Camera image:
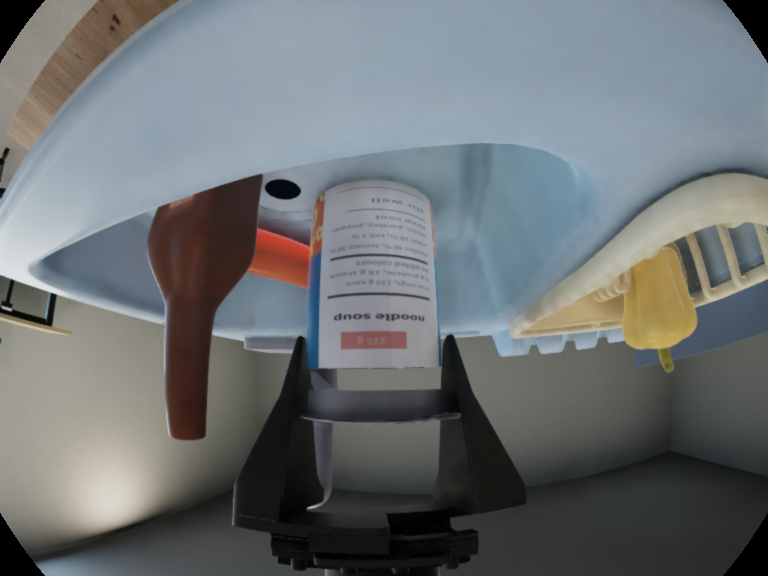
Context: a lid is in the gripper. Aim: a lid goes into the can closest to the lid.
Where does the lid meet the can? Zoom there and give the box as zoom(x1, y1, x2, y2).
zoom(220, 250, 480, 510)
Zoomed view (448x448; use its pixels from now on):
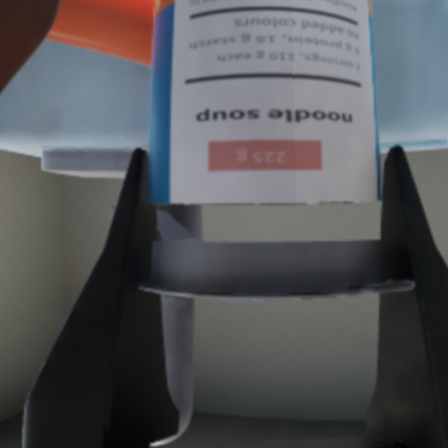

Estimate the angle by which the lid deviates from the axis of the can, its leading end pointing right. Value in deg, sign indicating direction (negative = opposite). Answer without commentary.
0

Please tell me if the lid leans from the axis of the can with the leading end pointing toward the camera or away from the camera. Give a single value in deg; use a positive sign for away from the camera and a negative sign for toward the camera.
5

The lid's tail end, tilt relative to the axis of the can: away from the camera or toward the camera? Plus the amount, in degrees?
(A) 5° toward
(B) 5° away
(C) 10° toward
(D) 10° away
A
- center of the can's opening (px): (264, 204)
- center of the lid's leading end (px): (268, 243)
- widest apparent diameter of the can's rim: 226 px
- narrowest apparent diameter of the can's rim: 4 px
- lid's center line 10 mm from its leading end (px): (269, 282)
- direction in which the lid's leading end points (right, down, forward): [-0.02, -0.94, 0.35]
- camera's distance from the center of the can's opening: 14.3 cm
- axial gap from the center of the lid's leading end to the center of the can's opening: 10.4 mm
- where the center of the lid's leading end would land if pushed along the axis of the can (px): (267, 204)
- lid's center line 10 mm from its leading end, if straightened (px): (269, 281)
